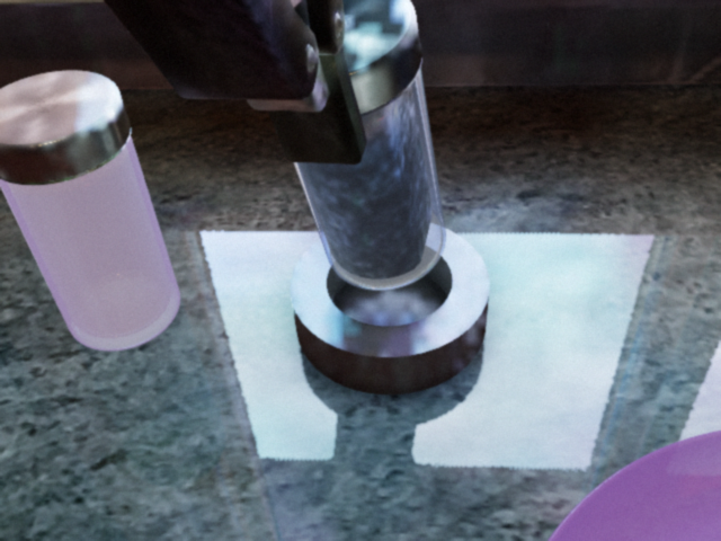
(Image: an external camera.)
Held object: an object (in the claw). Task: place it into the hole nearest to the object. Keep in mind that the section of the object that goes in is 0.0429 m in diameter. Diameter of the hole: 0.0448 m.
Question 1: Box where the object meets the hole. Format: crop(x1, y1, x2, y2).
crop(240, 100, 510, 370)
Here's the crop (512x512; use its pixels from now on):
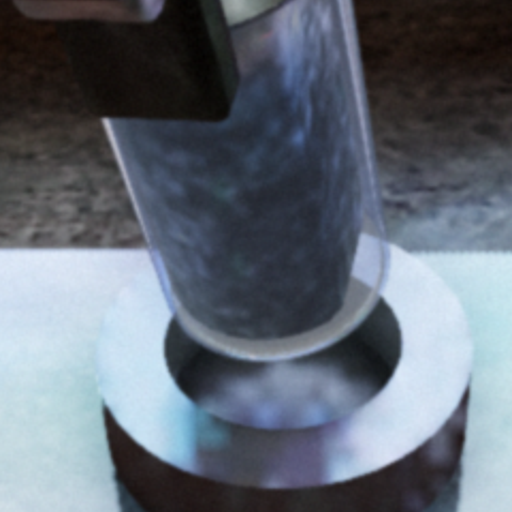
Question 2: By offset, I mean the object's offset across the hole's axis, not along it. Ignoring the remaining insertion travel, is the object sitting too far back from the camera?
Yes.
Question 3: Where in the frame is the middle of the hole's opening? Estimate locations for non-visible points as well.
(282, 340)
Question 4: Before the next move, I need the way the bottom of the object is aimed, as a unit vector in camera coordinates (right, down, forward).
[0.19, 0.60, 0.78]
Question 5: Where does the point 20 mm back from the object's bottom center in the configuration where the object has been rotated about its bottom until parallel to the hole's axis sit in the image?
(274, 192)
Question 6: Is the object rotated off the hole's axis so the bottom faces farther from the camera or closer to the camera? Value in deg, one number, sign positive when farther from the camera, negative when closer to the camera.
9
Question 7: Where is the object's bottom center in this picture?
(278, 276)
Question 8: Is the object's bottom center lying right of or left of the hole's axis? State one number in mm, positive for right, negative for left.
0
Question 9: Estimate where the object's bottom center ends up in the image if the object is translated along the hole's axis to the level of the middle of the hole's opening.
(279, 306)
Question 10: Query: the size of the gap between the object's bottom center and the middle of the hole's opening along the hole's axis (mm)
8
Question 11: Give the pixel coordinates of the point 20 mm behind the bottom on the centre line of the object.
(260, 205)
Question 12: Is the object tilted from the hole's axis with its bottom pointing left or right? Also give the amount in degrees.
8 degrees right
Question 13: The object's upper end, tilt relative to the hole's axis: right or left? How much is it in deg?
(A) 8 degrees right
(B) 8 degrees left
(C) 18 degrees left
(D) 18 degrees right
B
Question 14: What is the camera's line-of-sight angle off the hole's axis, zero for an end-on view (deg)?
46
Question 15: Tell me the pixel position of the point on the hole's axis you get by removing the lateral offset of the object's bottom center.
(281, 309)
